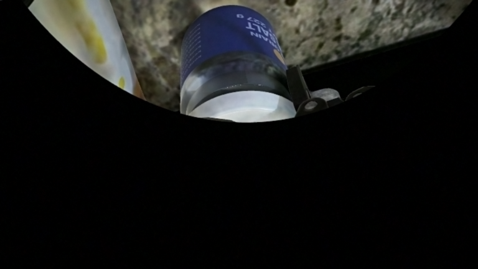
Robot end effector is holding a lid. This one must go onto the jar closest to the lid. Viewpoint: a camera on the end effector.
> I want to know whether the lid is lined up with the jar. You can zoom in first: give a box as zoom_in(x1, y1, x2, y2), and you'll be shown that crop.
zoom_in(90, 0, 310, 220)
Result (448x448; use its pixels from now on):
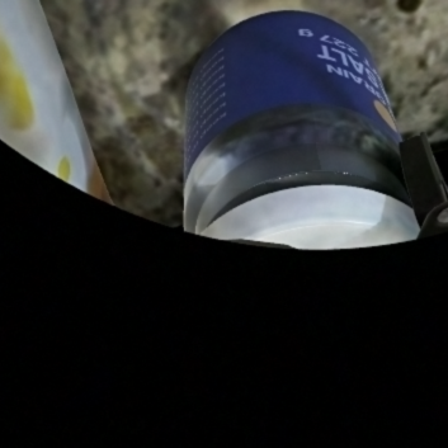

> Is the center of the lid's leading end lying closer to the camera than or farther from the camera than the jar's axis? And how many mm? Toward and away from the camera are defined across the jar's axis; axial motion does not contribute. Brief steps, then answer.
Leading end at (312,284), jar at (310,265)
Gap along the axis ≈ 6.3 mm
Pushed straight on, it lands at (309,267)
Its miss has a component of 1.6 px farther from the camera
Scale that way ≈ 2.85 px/mm
Offset = 1.6 / 2.85 = 0.6 mm
Answer: Farther, 0.6 mm

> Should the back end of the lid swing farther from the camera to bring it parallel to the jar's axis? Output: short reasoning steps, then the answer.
If it were straight, the lid would be seen about 45° from end-on
It's seen about 49° from end-on
Its back end leans 49 - 45 = 4° farther from the camera, so its leading end points closer to the camera
Answer: No

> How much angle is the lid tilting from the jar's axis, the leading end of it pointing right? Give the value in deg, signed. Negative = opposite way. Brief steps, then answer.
Leading end at (312,284)
10 mm back along its center line: (317,315)
If it were straight, that would be at (317,313)
The difference has a component of 0.6 px left
At about 4.15 px/mm, that's 0.6 / 4.15 = 0.1 mm
Its back end leans asin(0.1 / 10) = 1° that way, so its leading end points right
Answer: 1
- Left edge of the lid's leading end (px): (182,306)
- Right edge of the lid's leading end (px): (443,262)
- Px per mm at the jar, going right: 3.9
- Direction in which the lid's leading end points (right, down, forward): [-0.11, -0.73, 0.67]
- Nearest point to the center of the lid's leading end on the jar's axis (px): (313,282)
